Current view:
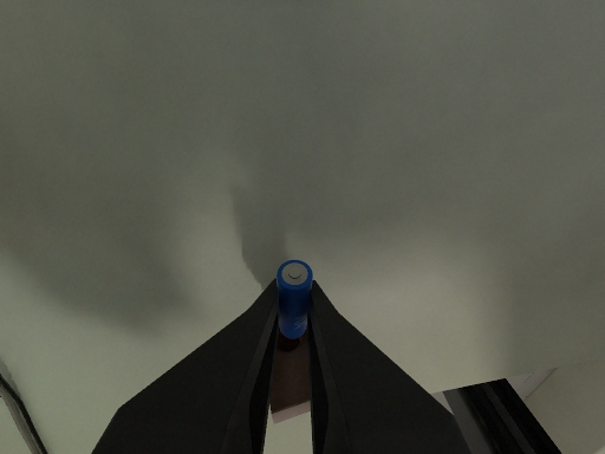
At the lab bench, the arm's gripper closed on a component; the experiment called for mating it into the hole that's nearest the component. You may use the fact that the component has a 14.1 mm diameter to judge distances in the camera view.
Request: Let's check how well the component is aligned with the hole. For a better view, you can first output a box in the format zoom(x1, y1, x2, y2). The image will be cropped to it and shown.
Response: zoom(240, 260, 360, 380)
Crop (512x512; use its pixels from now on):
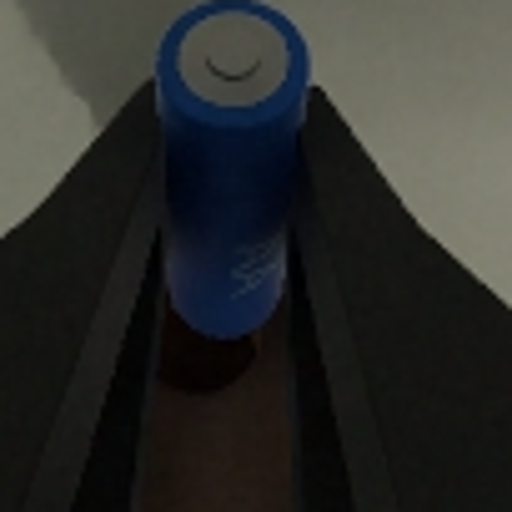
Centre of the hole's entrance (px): [199, 327]
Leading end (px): [225, 281]
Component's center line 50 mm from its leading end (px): [233, 52]
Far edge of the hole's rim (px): [202, 265]
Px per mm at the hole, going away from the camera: 8.5
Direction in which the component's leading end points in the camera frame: [-0.04, 0.70, 0.72]
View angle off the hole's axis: 21 deg
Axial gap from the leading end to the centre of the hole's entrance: 1.6 mm
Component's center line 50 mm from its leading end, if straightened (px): [238, 49]
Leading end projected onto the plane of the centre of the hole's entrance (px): [225, 287]
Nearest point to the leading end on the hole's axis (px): [199, 322]
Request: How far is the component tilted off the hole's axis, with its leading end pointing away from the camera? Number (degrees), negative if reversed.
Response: 0
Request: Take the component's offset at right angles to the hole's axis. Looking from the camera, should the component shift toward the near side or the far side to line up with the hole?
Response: Near side
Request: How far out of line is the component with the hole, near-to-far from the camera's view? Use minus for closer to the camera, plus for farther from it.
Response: +5.0 mm
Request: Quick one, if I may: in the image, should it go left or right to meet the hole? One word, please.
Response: left
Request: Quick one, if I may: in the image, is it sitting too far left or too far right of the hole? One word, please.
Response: right
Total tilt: 1 deg
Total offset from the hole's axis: 5.8 mm
